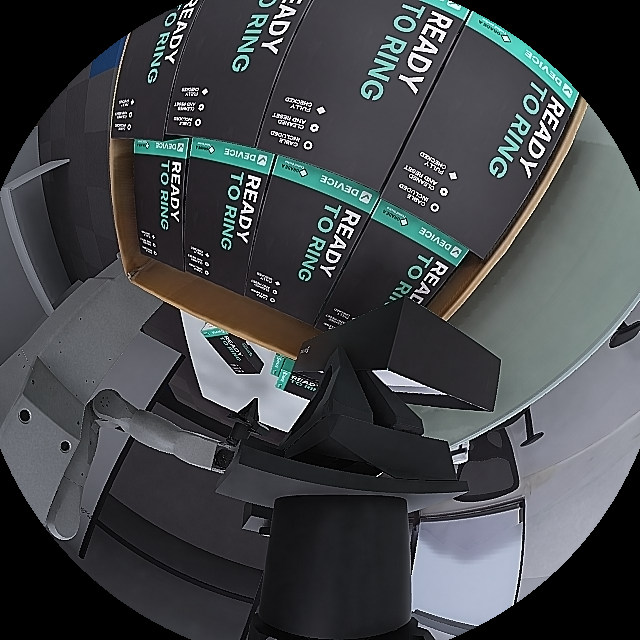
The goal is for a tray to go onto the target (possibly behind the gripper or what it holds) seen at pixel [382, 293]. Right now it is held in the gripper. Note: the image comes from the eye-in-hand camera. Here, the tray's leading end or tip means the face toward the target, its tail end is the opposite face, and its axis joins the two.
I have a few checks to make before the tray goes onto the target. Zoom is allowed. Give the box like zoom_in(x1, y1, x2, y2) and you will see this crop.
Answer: zoom_in(220, 140, 600, 520)
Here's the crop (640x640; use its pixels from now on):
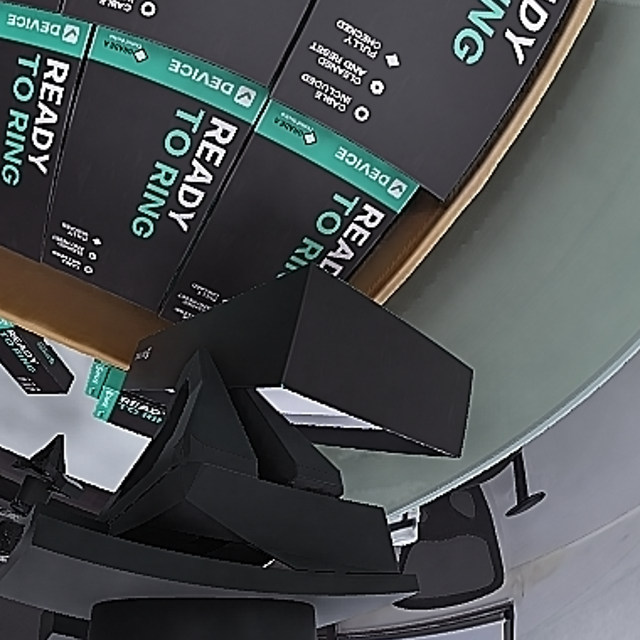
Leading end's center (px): (268, 353)
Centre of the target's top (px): (274, 258)
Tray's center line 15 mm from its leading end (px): (261, 379)
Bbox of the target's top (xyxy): [156, 91, 422, 365]
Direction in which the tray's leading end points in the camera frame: [0.33, -0.89, 0.31]
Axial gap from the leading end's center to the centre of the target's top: 80.4 mm
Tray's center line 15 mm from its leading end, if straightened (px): (267, 374)
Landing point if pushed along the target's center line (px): (273, 266)
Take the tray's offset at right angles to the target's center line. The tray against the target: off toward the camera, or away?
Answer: away
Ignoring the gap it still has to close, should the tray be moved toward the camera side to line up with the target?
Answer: Yes
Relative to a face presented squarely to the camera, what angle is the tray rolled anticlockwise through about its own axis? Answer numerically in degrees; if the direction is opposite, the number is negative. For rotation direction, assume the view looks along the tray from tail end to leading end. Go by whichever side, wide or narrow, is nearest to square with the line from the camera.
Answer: -30
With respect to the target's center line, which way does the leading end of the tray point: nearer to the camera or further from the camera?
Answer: Nearer
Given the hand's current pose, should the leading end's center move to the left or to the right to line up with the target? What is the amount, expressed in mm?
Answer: 0.3 mm right
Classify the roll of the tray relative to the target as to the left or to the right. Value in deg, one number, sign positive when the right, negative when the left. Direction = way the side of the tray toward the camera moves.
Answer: 8
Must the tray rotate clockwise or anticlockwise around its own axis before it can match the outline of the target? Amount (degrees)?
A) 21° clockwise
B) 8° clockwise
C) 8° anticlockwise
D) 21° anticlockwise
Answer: C
